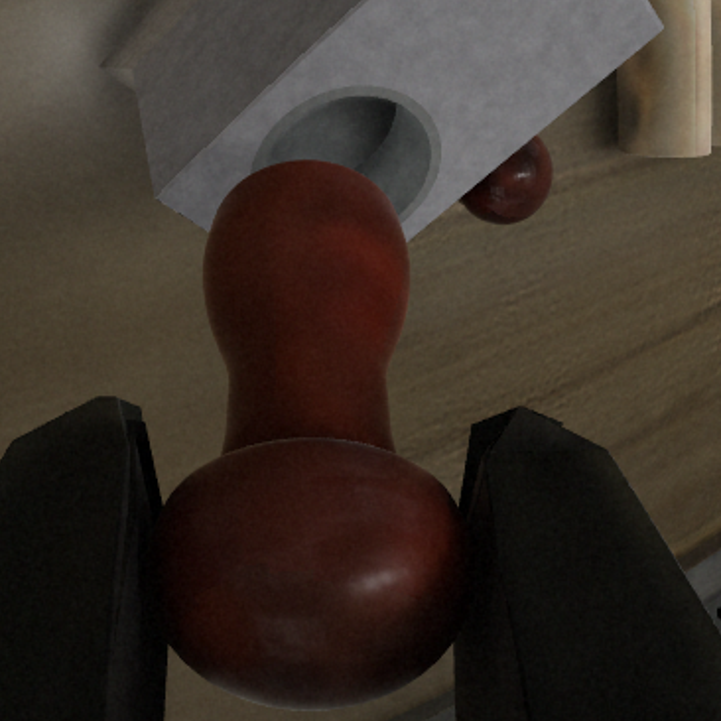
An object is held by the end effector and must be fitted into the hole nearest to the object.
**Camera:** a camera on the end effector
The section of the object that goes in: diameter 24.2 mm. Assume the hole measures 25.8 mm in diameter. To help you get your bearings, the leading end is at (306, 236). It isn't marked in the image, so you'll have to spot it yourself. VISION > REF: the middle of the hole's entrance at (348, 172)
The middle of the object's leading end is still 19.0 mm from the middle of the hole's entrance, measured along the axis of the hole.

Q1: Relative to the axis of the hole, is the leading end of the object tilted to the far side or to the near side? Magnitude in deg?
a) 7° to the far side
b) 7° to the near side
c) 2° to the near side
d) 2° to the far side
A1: a
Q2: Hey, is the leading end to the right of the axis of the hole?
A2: No
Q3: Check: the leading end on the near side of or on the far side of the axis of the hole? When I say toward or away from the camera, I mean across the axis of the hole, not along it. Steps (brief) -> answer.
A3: Leading end at (306, 236), hole at (348, 172)
Gap along the axis ≈ 19.0 mm
Pushed straight in, it lands at (273, 152)
Its miss has a component of 48.1 px to the near side
Scale that way ≈ 5.54 px/mm
Offset = 48.1 / 5.54 = 8.7 mm
=> Near side
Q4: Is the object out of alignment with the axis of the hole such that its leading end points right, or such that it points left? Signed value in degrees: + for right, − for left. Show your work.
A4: Leading end at (306, 236)
50 mm back along its center line: (311, 606)
If it were straight, that would be at (447, 600)
The difference has a component of 121.0 px left
At about 11.69 px/mm, that's 121.0 / 11.69 = 10.4 mm
Its back end leans asin(10.4 / 50) = 12° that way, so its leading end points right
=> 12
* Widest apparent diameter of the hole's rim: 176 px
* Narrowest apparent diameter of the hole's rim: 136 px
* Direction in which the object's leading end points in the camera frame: [-0.03, -0.69, 0.72]
